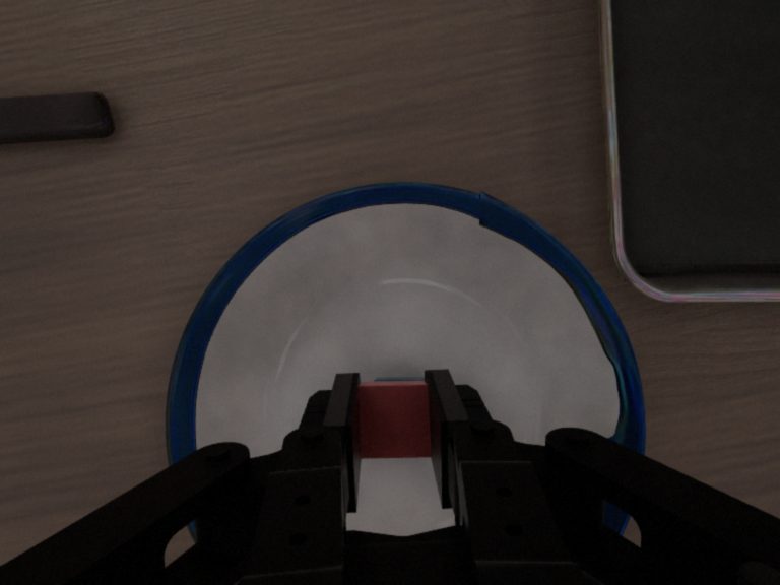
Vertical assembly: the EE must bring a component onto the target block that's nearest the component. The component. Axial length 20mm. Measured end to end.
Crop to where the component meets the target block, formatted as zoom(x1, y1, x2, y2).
zoom(340, 350, 480, 490)
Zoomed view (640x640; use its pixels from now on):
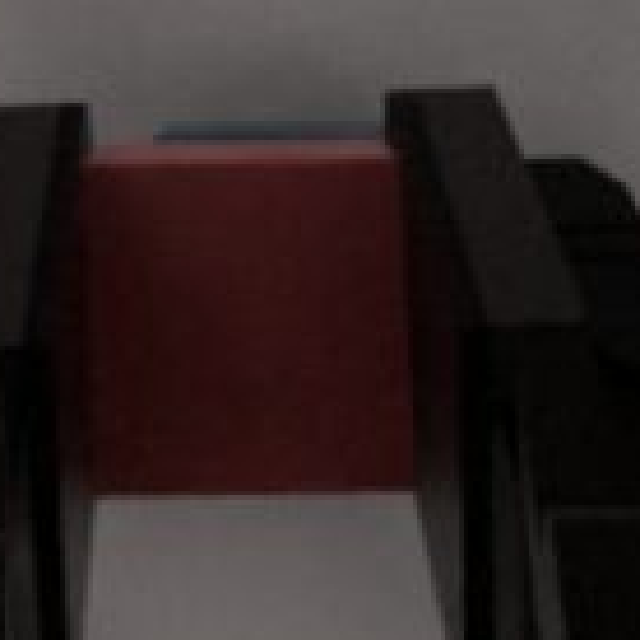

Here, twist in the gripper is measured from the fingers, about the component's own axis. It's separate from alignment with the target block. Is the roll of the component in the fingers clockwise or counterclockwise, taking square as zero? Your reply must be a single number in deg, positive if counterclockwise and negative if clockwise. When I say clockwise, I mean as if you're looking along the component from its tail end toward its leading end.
-1
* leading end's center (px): [243, 286]
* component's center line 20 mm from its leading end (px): [245, 326]
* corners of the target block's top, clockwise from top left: [150, 135], [440, 134], [444, 435], [151, 436]
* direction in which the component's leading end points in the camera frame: [0.00, 0.11, 0.99]
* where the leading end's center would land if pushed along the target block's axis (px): [244, 283]

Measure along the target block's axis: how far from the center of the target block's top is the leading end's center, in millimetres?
Can't tell exactly when looking along the axis: probably 0 to 15 mm. A look from the side would settle it.
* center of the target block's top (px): [296, 284]
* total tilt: 1 deg
